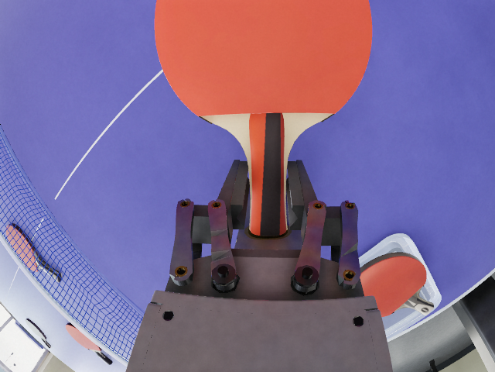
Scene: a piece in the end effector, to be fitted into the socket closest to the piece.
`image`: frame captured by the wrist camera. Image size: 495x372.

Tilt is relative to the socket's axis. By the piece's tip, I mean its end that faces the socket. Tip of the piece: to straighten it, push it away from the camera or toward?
Toward
